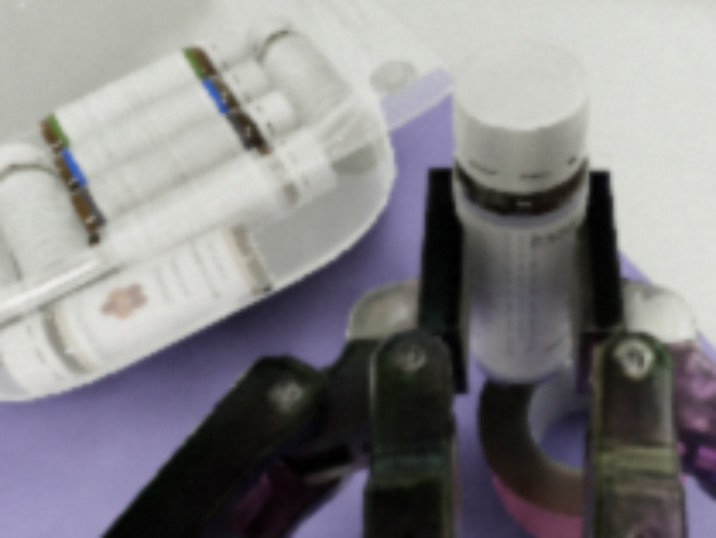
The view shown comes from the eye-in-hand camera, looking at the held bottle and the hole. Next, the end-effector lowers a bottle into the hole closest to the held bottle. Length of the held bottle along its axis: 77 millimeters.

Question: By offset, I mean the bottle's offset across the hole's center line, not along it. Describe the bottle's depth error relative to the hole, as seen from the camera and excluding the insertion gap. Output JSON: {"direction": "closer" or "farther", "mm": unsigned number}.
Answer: {"direction": "farther", "mm": 12}
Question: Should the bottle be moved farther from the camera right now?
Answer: No
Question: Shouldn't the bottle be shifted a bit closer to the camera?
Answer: Yes
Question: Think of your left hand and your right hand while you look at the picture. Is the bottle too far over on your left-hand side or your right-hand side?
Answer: It's too far over on the left-hand side.
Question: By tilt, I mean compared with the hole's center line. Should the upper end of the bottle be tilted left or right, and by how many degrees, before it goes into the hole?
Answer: Left, 6.5 degrees
